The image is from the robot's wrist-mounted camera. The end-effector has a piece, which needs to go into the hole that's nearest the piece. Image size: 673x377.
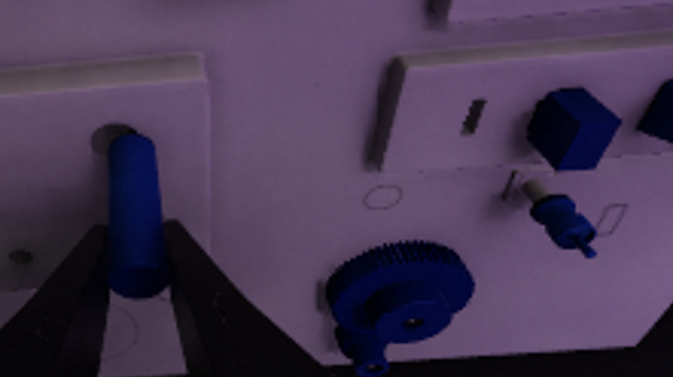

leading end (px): (131, 149)
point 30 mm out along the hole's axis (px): (116, 214)
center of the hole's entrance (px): (115, 142)
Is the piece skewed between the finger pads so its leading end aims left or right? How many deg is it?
1° left
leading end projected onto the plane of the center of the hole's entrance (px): (131, 146)
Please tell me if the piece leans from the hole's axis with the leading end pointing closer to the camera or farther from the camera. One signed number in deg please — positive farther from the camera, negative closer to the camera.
0
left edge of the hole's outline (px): (90, 143)
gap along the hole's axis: 2 mm
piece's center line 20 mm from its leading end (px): (134, 196)
